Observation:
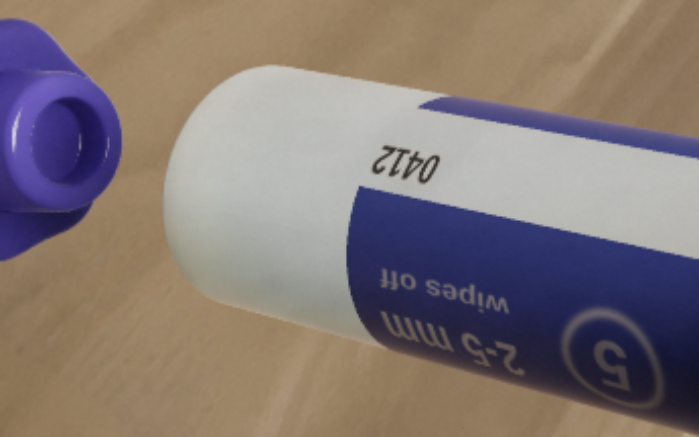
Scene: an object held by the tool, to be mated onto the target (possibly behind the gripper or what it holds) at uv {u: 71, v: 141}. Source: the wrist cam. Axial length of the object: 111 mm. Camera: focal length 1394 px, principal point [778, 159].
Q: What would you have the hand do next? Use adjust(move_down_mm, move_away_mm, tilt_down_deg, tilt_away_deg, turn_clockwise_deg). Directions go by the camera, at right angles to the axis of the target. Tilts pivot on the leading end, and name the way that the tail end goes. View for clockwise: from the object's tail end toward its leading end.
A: adjust(-2.8, 0.3, -8, 4, 0)
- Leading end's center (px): [260, 185]
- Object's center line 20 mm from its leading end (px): [483, 235]
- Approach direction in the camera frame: [-0.93, -0.02, 0.36]
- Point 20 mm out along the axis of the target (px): [278, 147]
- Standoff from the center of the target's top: 18.8 mm
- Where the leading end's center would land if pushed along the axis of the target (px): [66, 178]
